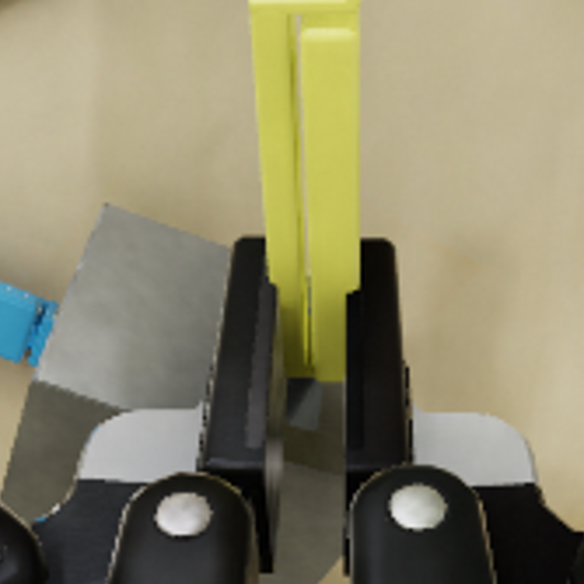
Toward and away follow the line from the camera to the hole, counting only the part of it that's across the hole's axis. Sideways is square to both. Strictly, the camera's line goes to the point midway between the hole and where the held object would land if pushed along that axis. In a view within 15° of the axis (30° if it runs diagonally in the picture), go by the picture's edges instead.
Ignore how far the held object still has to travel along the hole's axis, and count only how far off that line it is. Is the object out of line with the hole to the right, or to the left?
right

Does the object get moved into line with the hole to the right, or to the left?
left

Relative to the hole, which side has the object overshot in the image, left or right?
Right

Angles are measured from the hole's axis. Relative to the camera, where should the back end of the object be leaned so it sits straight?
Away from the camera

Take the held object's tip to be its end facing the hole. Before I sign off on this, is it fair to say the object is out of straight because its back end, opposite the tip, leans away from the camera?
No

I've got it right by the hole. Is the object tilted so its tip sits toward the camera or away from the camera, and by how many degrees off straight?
Tip away from the camera, 9°

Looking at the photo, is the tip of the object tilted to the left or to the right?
To the right.

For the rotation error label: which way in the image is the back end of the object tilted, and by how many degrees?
Left, 21°

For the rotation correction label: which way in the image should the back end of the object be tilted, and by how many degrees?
Right, 21°
